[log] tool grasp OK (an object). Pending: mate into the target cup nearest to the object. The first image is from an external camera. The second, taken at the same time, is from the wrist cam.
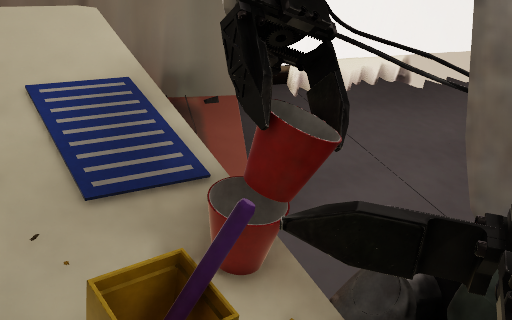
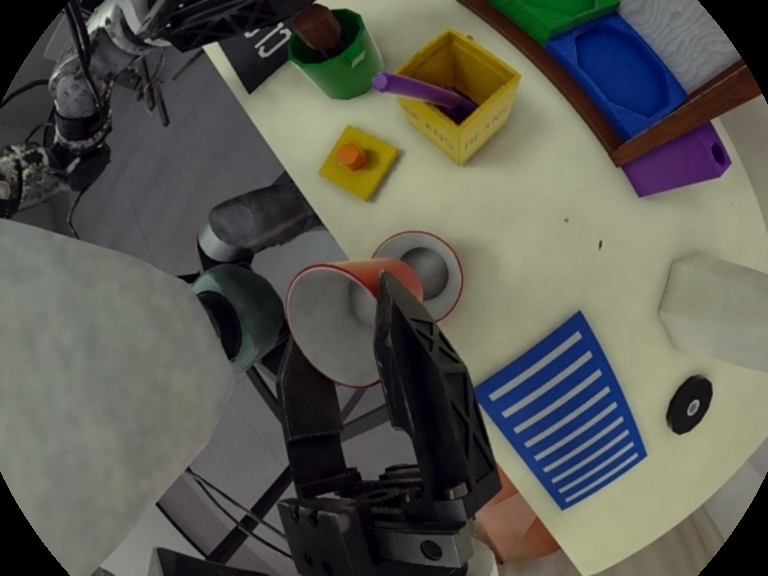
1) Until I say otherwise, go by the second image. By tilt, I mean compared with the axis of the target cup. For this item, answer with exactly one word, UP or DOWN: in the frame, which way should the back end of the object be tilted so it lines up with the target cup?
UP

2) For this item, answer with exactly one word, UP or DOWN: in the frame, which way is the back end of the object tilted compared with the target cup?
DOWN

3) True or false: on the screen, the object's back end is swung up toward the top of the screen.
False

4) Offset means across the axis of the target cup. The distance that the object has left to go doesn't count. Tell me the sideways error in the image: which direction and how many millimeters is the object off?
Left, 10.3 mm

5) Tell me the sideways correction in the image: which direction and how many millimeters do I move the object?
Right, 10.3 mm

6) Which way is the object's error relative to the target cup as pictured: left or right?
Left

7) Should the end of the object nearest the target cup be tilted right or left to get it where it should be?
left

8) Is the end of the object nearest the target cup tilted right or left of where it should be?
right

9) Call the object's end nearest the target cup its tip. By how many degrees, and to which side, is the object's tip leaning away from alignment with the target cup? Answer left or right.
14 degrees, right

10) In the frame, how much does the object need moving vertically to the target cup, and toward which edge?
4.8 mm, toward the top edge
